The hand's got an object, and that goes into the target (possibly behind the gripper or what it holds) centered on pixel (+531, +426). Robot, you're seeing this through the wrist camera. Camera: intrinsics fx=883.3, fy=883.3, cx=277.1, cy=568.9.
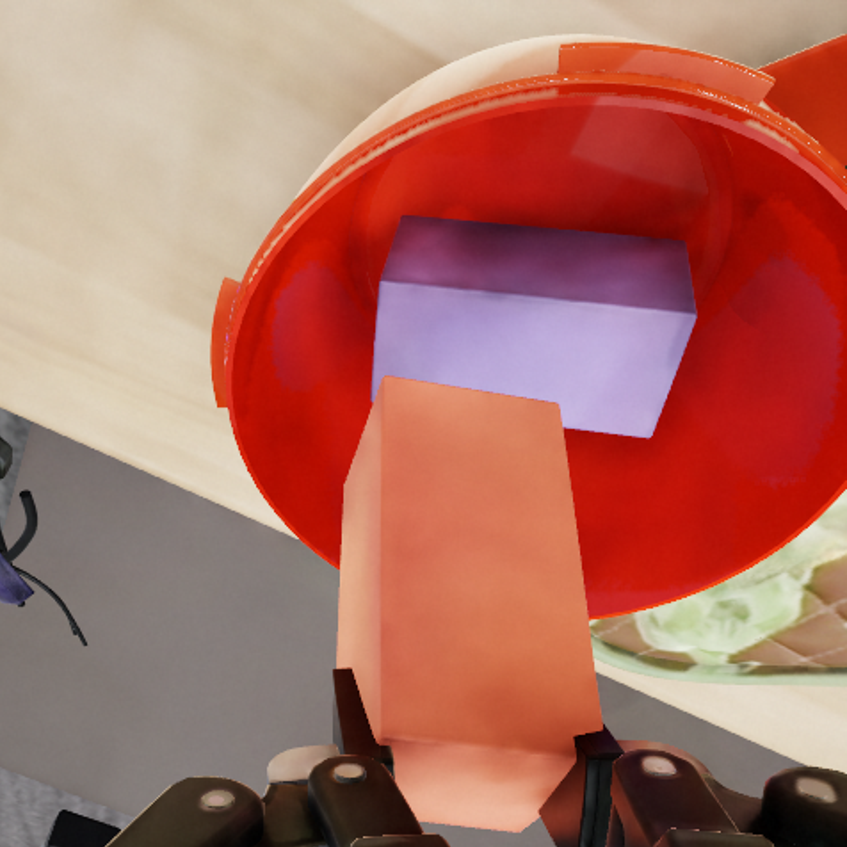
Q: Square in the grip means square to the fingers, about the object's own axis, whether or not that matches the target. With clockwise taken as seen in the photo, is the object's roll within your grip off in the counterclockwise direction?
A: No
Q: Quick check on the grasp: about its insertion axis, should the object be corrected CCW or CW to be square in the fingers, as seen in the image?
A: CCW
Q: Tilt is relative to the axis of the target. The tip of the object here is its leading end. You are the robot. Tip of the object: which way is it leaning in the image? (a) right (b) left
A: b
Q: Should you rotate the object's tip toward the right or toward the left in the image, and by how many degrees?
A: Toward the right, 6°
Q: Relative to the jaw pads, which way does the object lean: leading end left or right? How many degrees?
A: right, 5 deg
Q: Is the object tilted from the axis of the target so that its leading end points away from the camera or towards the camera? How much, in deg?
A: towards, 8 deg
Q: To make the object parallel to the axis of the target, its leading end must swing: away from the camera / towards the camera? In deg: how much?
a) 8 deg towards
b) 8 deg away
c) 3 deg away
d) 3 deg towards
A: b
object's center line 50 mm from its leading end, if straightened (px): (426, 627)
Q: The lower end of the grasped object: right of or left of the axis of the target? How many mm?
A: left, 18 mm
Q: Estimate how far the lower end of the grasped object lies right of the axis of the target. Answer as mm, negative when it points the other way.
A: -18
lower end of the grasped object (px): (444, 446)
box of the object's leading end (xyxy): [343, 372, 561, 509]
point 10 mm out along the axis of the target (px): (531, 456)
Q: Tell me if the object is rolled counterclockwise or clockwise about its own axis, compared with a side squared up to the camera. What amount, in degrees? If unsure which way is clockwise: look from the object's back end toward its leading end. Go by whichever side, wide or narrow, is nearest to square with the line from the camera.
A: clockwise, 19 deg
